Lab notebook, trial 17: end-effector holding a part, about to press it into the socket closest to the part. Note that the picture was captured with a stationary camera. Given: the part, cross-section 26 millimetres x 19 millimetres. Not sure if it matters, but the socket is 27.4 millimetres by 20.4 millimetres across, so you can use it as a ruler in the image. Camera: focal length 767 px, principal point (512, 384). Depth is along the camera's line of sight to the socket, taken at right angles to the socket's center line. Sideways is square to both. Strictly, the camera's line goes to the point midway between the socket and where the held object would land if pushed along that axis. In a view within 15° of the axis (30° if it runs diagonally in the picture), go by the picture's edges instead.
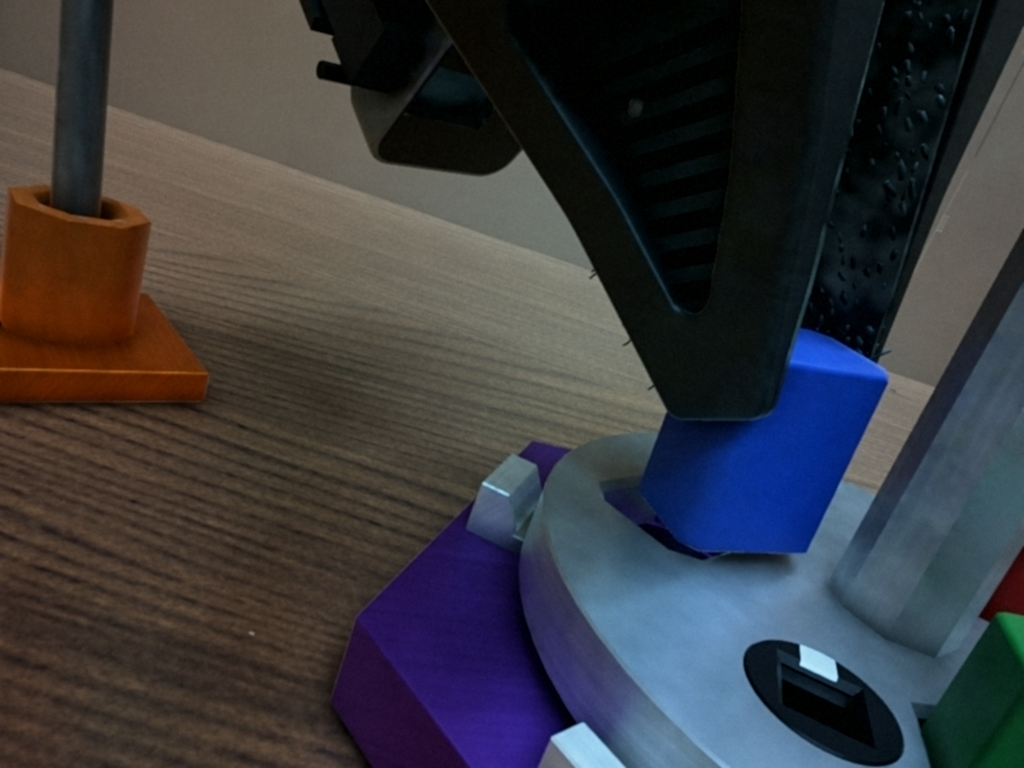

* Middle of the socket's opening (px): (685, 510)
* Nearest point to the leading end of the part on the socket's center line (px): (690, 498)
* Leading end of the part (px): (720, 520)
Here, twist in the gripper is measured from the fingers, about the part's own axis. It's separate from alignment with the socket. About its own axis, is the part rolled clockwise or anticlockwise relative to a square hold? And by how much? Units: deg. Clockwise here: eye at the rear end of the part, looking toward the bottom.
24 degrees clockwise
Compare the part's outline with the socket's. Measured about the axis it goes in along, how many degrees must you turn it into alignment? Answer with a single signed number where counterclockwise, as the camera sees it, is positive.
+23 degrees
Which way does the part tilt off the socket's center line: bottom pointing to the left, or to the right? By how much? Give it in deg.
2 degrees right
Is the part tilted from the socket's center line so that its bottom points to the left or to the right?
Right
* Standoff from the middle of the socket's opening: 3 mm
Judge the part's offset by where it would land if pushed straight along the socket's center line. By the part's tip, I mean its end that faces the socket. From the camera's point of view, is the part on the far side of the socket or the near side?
The near side
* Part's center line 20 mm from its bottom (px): (766, 413)
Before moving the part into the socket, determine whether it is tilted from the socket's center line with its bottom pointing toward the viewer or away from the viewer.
Away
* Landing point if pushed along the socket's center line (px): (714, 533)
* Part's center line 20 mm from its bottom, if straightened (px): (772, 413)
